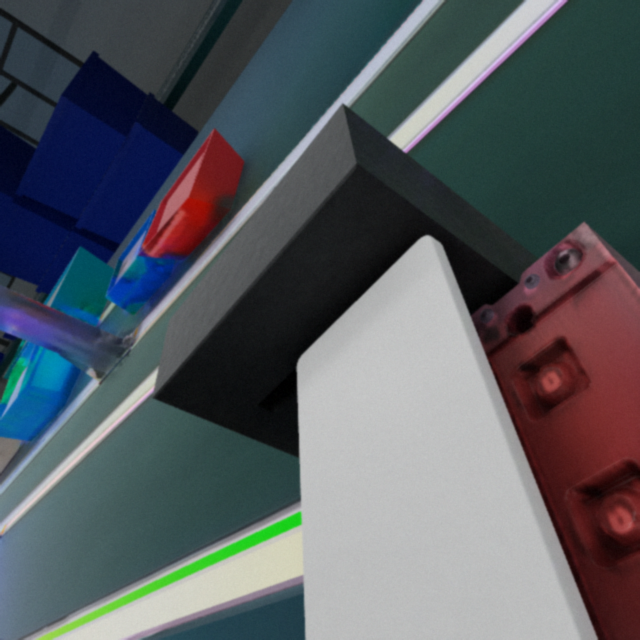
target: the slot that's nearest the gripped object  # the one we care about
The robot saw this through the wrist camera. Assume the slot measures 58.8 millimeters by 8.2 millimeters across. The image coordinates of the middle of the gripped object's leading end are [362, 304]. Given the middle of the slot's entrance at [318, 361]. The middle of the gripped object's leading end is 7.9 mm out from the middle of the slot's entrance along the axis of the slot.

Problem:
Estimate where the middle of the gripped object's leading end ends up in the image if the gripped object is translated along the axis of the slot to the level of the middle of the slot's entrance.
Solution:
[359, 286]

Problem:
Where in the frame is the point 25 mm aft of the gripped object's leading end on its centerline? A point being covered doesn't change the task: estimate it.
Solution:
[374, 369]

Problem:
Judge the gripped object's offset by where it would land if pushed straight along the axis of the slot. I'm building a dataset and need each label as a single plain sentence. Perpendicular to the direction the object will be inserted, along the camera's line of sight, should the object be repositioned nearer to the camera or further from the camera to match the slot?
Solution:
It should be repositioned further from the camera.

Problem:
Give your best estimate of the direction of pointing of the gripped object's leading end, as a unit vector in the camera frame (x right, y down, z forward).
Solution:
[-0.05, -0.66, 0.75]

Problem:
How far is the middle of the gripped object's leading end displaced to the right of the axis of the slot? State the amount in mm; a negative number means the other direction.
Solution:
+15

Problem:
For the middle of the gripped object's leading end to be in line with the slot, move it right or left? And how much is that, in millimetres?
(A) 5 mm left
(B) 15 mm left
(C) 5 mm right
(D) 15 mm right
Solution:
B

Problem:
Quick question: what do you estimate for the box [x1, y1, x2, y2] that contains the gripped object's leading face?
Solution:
[297, 231, 439, 364]

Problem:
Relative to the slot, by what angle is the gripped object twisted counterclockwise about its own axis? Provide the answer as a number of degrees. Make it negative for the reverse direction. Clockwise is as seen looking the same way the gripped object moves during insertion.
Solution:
+1
